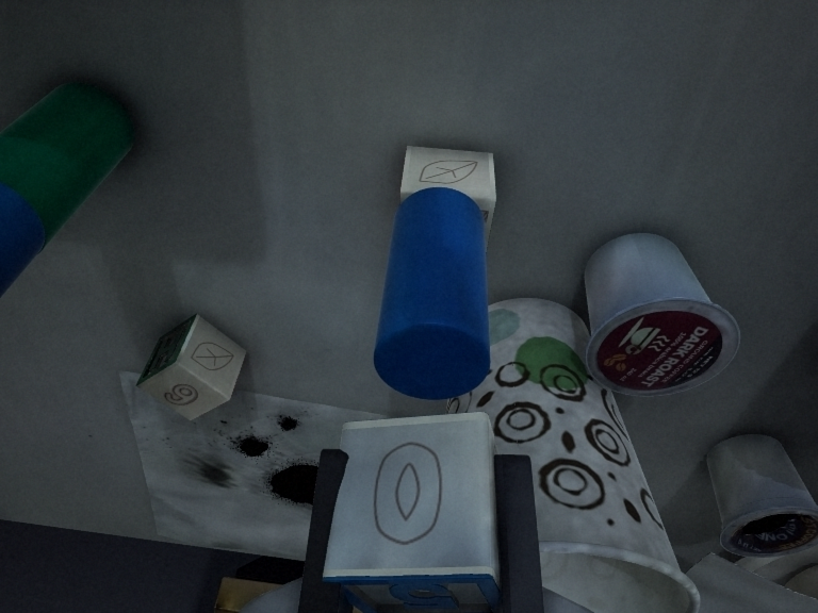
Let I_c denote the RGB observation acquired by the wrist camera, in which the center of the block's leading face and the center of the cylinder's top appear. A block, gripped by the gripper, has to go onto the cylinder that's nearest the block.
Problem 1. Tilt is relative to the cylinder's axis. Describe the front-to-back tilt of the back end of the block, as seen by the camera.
Leaning away from the camera
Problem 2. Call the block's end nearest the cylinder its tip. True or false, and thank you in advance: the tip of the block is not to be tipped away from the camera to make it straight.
False
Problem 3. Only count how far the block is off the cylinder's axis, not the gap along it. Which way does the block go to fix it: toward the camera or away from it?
Away from the camera, 3 mm.
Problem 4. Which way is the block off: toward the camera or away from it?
Toward the camera, 3 mm.
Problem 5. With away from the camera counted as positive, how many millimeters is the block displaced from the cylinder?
-3 mm
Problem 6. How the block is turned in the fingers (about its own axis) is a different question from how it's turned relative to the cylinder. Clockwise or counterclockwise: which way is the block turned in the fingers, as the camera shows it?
counterclockwise
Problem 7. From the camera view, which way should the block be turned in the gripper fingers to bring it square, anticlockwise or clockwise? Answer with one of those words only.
clockwise
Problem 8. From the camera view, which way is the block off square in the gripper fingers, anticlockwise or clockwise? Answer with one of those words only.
anticlockwise
